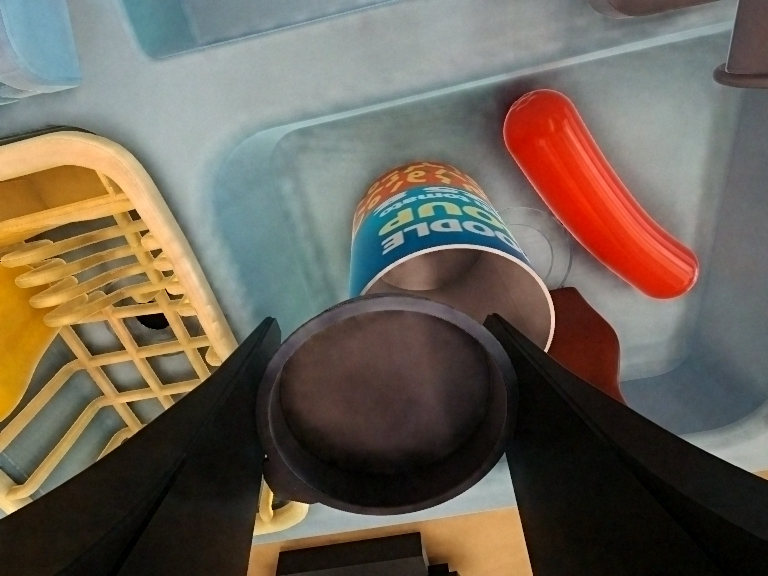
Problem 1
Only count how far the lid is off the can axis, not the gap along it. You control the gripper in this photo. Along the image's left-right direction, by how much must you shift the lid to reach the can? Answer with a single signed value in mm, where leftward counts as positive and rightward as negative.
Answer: -20.2 mm
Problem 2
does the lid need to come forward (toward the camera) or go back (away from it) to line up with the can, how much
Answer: forward, 3.1 mm
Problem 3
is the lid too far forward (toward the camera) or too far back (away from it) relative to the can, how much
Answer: too far back, 3.1 mm
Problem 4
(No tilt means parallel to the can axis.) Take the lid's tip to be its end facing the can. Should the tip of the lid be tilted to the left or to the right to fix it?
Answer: The tip should be tilted to the right.
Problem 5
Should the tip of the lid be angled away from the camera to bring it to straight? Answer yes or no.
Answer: no
